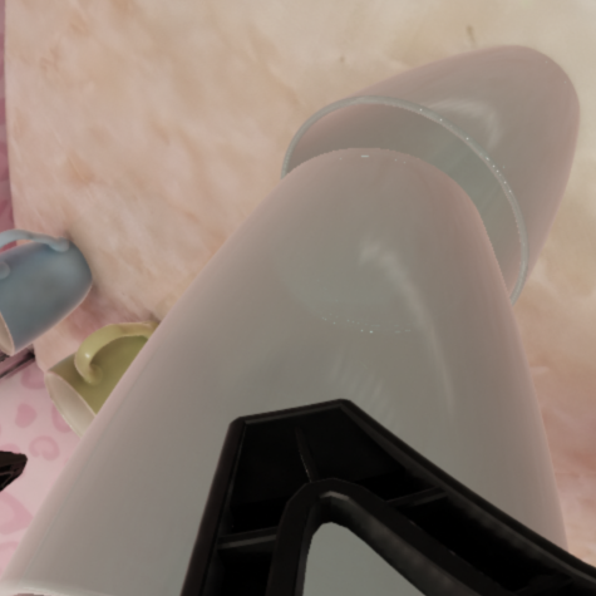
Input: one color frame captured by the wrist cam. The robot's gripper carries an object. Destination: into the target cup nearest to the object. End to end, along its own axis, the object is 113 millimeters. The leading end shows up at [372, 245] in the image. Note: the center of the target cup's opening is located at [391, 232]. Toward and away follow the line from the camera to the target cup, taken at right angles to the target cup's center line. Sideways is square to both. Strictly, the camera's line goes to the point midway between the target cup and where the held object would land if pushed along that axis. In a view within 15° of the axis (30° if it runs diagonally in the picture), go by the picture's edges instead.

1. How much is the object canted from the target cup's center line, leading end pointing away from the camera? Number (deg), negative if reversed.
12
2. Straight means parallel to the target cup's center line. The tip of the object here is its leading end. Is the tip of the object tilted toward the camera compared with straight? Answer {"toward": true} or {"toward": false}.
{"toward": false}
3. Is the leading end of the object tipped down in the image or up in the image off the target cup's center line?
up
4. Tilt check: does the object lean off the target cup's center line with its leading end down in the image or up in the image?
up
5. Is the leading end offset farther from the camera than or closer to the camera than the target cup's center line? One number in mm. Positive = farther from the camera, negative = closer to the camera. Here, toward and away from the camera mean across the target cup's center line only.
-6.9
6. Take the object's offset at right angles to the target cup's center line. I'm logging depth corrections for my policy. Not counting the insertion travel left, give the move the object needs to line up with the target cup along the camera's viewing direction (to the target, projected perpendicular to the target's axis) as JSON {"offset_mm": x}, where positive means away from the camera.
{"offset_mm": 6.9}
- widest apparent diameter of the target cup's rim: 264 px
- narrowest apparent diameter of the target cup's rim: 201 px
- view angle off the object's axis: 37°
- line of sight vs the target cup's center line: 42°
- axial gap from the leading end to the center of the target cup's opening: 16.6 mm
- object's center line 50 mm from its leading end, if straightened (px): [248, 358]
